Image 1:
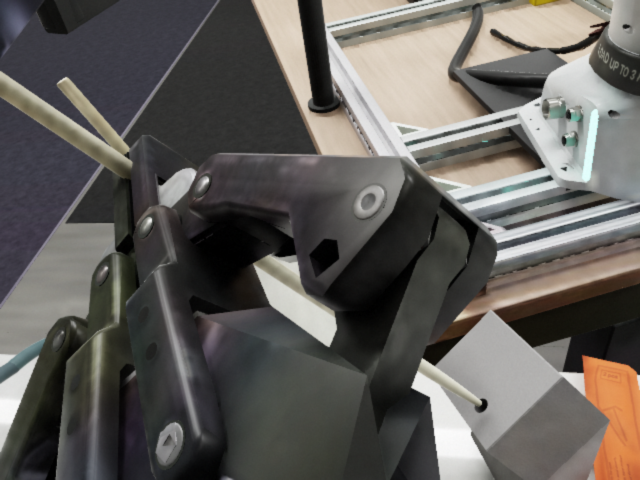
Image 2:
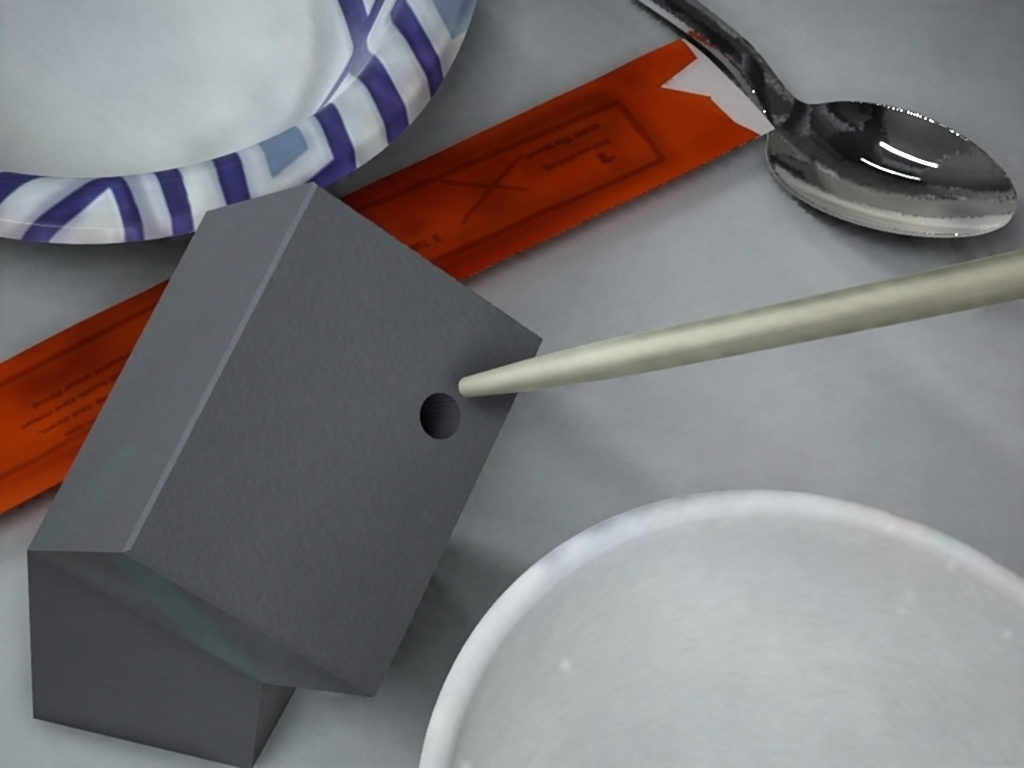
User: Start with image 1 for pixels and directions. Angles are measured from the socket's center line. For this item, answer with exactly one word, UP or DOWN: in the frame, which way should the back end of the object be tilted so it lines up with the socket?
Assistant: UP
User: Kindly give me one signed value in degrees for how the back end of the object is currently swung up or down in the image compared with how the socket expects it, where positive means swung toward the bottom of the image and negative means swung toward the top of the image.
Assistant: +3.5°
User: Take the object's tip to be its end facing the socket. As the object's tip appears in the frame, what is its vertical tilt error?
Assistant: Tip tilted up
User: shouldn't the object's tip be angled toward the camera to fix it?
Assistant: yes
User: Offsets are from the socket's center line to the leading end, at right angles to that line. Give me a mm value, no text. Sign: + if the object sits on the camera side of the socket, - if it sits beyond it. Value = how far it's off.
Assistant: 3.9
